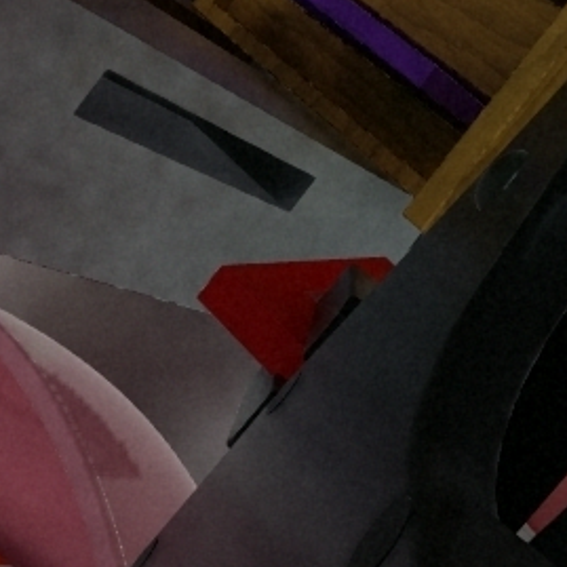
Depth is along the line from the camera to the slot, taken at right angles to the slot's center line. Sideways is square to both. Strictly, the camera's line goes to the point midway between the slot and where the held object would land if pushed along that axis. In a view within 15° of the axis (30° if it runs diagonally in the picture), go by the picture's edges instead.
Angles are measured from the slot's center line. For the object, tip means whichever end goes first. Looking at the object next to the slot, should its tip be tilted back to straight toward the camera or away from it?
Its tip should be tilted back away from the camera.

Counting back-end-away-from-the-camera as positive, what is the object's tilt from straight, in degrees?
13 degrees

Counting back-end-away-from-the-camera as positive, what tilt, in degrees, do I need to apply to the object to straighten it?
-13 degrees

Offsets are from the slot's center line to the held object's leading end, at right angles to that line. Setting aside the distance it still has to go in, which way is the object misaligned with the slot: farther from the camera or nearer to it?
Farther

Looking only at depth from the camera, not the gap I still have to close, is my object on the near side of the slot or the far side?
It's on the far side.

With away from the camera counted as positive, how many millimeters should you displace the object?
-3 mm

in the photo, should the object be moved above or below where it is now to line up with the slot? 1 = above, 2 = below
1

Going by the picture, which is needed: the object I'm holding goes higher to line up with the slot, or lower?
higher

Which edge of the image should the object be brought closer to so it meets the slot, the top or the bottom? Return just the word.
top
